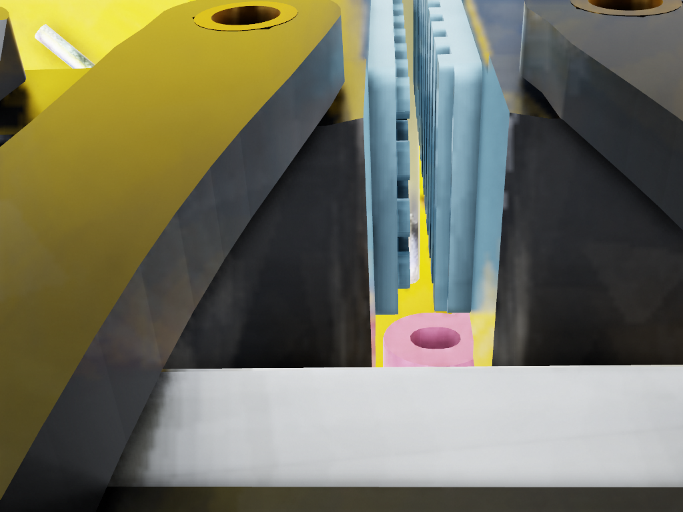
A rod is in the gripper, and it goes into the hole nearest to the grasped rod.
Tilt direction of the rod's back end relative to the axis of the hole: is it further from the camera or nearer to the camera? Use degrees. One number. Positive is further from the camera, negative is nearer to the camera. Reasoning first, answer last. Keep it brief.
If it were straight, the rod would be seen about 63° from end-on
It's seen about 56° from end-on
Its back end leans 63 - 56 = 7° nearer to the camera, so its leading end points further from the camera
Final answer: -7
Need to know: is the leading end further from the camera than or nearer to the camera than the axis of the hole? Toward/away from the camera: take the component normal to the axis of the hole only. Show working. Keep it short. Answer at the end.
Leading end at (409, 279), hole at (435, 337)
Gap along the axis ≈ 13.5 mm
Pushed straight in, it lands at (408, 346)
Its miss has a component of 9.6 px nearer to the camera
Scale that way ≈ 2.89 px/mm
Offset = 9.6 / 2.89 = 3.3 mm
Final answer: Nearer
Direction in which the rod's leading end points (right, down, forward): [0.04, 0.84, 0.54]
